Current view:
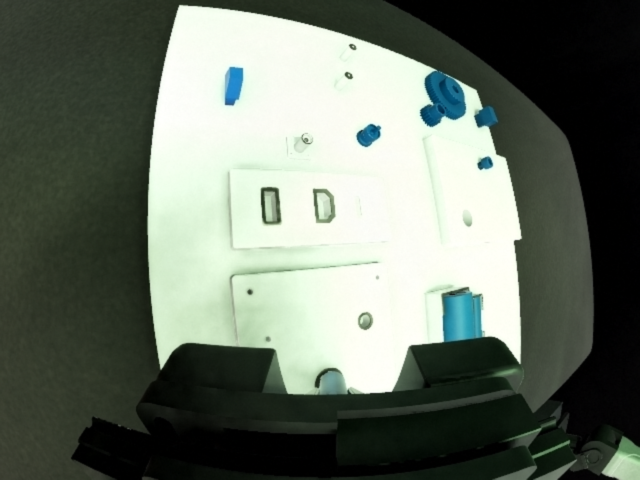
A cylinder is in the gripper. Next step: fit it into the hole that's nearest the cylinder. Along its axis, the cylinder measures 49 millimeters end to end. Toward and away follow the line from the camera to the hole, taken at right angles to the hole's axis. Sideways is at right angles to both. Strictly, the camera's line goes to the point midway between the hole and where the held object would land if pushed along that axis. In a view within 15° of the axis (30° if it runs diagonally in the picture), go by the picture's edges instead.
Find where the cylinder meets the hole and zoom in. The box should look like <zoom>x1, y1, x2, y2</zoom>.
<zoom>290, 330, 390, 430</zoom>
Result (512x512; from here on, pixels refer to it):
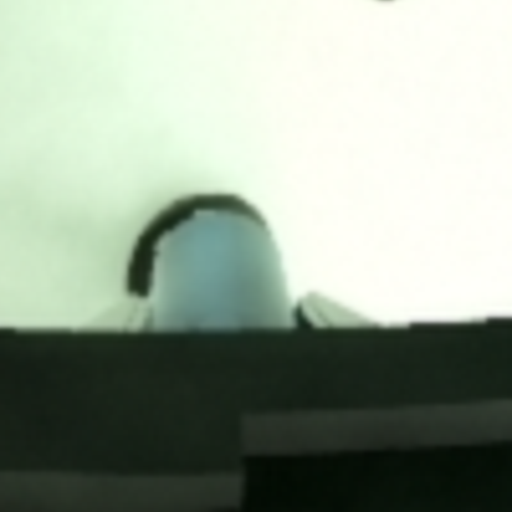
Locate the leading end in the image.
(218, 271)
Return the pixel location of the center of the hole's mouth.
(204, 273)
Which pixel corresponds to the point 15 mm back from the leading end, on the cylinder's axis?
(220, 307)
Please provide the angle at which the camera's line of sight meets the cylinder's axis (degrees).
16
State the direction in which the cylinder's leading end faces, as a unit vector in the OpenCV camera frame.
[0.03, 0.20, 0.98]
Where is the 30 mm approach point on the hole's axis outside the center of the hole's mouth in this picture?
(329, 344)
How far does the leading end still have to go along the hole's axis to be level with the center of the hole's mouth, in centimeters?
0.76 cm
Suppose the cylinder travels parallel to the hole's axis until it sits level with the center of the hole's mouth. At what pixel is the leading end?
(190, 255)
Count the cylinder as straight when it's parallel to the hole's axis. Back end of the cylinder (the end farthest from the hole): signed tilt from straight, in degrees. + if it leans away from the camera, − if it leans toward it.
-24°
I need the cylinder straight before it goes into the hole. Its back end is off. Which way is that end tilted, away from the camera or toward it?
Toward the camera.
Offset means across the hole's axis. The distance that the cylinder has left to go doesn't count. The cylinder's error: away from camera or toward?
Toward the camera.
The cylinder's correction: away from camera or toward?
Away from the camera.
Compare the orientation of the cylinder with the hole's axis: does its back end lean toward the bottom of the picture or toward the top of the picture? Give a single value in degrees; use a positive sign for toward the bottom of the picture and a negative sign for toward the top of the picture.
14
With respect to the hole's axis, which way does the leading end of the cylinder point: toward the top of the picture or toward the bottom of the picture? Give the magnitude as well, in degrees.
14 deg up
